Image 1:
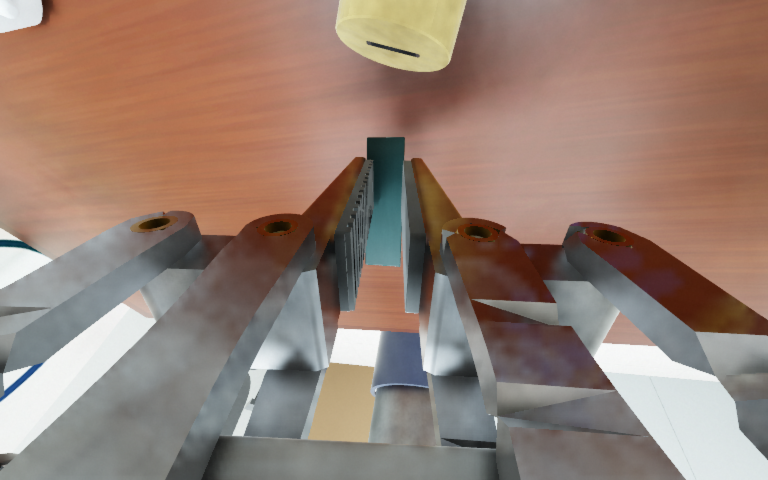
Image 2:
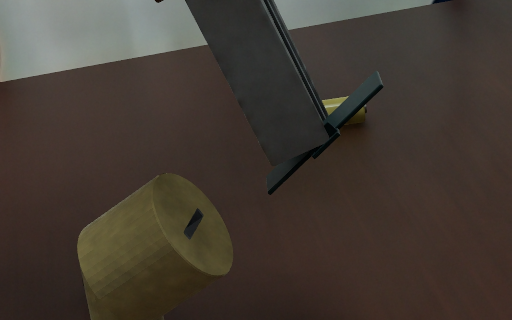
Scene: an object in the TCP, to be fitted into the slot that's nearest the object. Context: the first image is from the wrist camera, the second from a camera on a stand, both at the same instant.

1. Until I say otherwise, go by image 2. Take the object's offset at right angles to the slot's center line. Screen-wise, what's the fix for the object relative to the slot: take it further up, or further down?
Take it further up on the screen.
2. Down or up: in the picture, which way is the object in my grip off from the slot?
down
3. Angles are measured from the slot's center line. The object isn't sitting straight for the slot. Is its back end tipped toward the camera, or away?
Away
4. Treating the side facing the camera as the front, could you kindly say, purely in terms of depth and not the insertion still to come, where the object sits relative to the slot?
Behind it
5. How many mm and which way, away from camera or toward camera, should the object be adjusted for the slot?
5 mm toward the camera.
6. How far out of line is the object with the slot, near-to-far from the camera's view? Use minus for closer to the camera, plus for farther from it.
+5 mm
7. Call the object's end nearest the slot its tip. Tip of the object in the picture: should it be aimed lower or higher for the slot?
higher
